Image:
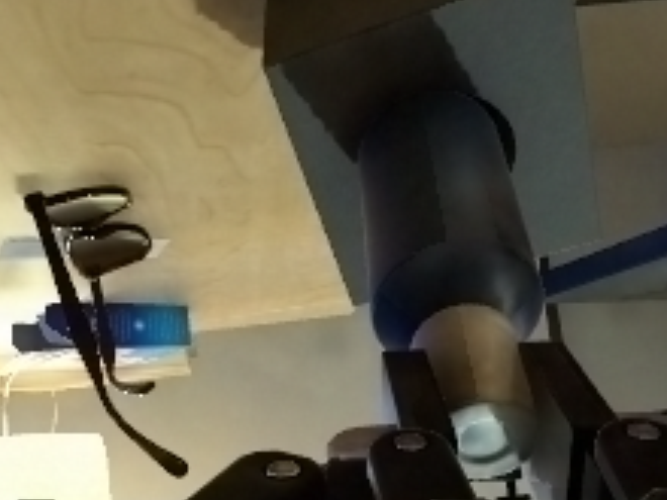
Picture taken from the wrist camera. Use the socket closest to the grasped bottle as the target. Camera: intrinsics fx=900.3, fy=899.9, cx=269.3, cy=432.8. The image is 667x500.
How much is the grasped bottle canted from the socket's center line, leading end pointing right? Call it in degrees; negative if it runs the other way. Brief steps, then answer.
Leading end at [426, 151]
50 mm back along its center line: [452, 262]
If it were straight, that would be at [449, 266]
The difference has a component of 3.5 px right
At about 4.67 px/mm, that's 3.5 / 4.67 = 0.7 mm
Its tail end leans asin(0.7 / 50) = 1° that way, so its leading end points left
Final answer: -1

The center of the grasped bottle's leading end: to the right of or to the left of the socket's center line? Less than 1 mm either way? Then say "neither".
left

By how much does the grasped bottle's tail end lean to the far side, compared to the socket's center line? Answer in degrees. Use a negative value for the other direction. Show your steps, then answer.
If it were straight, the grasped bottle would be seen about 30° from end-on
It's seen about 29° from end-on
Its tail end leans 30 - 29 = 1° to the near side, so its leading end points to the far side
Final answer: -1

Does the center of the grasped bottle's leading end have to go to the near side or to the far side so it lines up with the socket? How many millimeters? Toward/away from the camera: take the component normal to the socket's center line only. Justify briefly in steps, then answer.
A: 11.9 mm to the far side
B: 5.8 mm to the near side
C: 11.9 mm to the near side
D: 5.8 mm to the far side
Leading end at [426, 151], socket at [440, 162]
Gap along the axis ≈ 3.0 mm
Pushed straight in, it lands at [425, 145]
Its miss has a component of 19.8 px to the near side
Scale that way ≈ 3.39 px/mm
Offset = 19.8 / 3.39 = 5.8 mm
Final answer: D

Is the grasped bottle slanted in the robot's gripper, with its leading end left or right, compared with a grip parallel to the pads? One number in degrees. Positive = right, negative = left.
0
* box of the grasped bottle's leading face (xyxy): [359, 87, 495, 209]
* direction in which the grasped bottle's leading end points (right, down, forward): [0.01, -0.71, 0.70]
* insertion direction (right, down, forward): [0.02, -0.72, 0.69]
